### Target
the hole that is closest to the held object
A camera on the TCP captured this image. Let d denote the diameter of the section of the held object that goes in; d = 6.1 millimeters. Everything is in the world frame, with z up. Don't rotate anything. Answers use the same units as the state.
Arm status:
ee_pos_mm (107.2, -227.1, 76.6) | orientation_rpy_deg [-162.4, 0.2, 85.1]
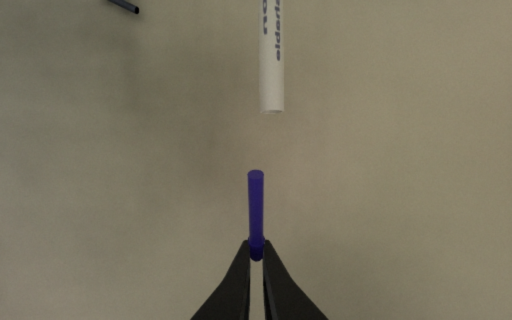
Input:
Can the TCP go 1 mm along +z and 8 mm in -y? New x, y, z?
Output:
(107.2, -235.1, 77.6)
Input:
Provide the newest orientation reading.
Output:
[-162.4, 0.2, 85.1]
